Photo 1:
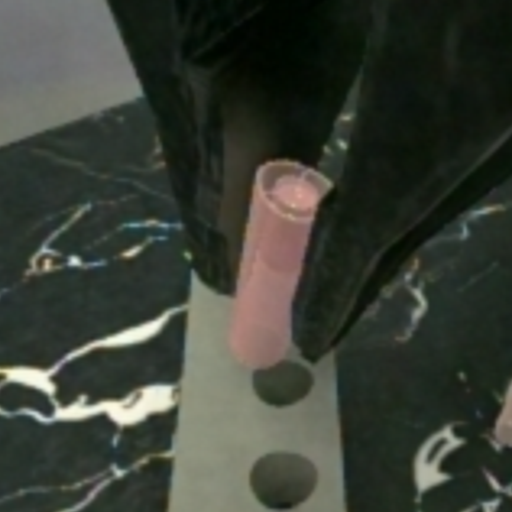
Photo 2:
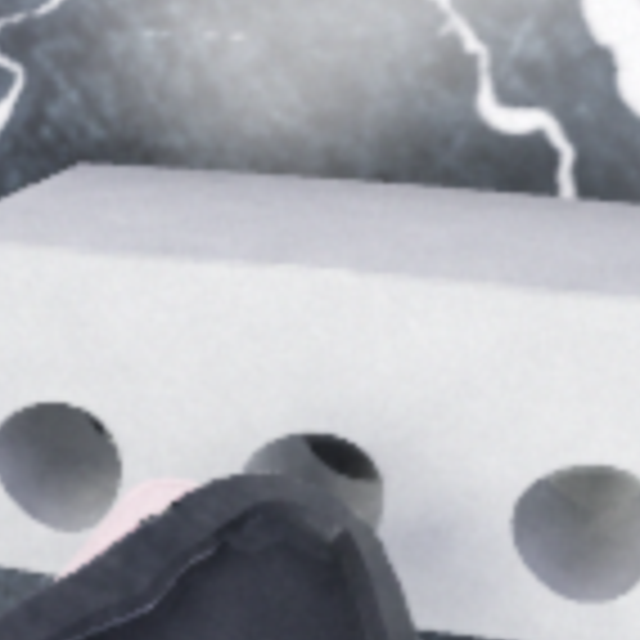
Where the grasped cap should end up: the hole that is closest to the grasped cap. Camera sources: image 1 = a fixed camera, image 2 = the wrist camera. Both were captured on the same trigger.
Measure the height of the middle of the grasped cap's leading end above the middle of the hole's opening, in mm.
20
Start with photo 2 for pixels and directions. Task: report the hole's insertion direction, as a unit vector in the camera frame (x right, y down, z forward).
[0.31, -0.31, 0.90]
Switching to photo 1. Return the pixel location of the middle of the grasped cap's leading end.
(257, 344)
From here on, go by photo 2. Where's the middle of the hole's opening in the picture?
(312, 499)
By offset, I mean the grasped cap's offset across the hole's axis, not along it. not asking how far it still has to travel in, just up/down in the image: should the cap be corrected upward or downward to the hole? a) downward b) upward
a
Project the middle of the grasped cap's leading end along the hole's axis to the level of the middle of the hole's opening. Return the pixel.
(248, 450)
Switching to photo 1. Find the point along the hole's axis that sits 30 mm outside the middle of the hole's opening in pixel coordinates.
(277, 282)
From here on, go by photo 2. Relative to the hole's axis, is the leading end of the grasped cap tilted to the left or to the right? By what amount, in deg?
6° right
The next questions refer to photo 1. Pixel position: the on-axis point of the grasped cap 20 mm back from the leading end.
(275, 275)
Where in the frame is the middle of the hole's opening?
(282, 382)
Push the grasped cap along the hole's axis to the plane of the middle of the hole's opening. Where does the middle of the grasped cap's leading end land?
(263, 404)
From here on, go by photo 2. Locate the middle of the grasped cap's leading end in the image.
(185, 533)
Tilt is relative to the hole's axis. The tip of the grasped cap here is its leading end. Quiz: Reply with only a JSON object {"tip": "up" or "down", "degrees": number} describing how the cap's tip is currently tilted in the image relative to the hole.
{"tip": "up", "degrees": 12}
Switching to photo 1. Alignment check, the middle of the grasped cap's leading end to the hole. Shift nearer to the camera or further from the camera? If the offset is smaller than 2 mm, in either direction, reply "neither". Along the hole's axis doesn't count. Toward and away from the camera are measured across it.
Further
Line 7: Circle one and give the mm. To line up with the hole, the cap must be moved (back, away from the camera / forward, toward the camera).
Back, away from the camera, 6 mm
